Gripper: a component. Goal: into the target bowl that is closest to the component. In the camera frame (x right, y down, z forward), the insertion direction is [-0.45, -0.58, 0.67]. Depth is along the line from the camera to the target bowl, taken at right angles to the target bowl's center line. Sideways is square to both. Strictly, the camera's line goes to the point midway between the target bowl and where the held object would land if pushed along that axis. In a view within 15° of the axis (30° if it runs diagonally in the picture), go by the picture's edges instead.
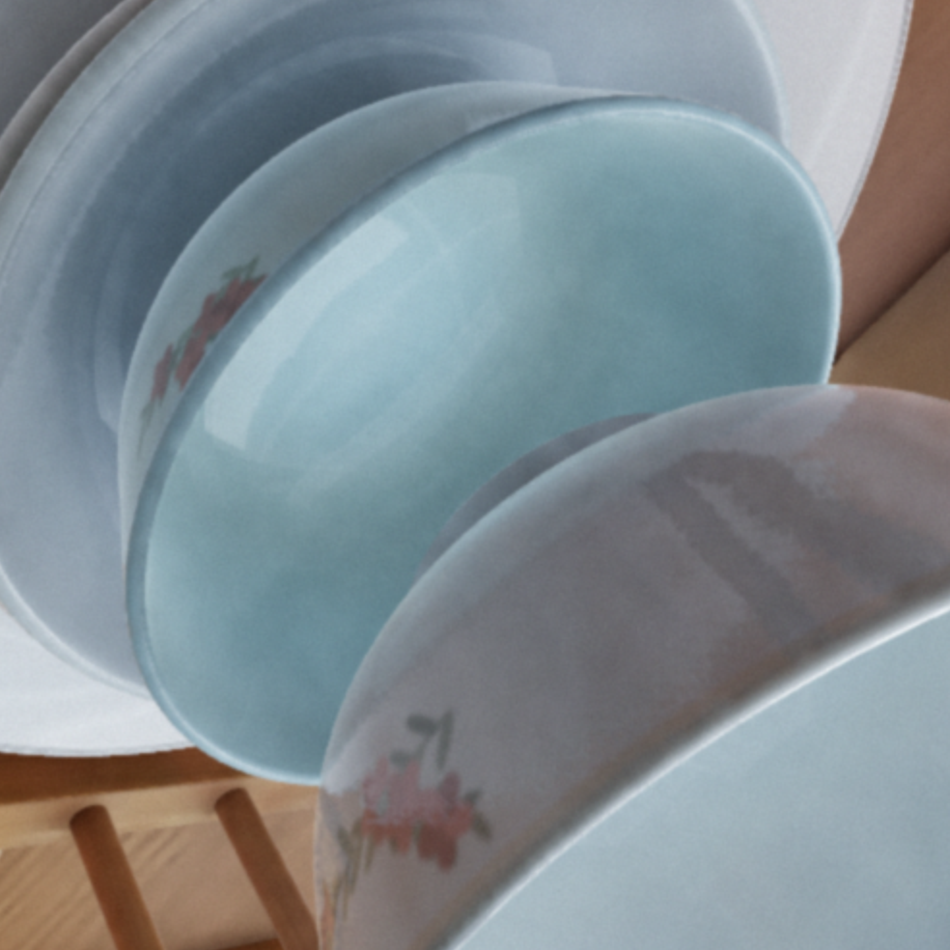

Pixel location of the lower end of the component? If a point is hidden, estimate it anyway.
(574,556)
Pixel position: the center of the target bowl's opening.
(517,489)
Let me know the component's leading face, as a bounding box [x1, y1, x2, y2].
[402, 408, 736, 683]
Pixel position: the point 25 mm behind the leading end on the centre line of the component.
(672,693)
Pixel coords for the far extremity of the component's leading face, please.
(637,627)
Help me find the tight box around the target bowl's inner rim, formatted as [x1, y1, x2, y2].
[149, 119, 829, 763]
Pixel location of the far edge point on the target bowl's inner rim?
(643,630)
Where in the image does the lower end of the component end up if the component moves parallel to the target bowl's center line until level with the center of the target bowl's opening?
(527,504)
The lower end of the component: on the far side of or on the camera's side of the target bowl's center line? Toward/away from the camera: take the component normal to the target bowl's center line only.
far side
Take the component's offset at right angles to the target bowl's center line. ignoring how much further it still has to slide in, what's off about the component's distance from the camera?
it's too far
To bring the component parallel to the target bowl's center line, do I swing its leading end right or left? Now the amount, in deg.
5° left
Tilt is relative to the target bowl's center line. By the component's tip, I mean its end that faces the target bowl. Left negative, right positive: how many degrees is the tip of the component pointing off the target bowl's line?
5°
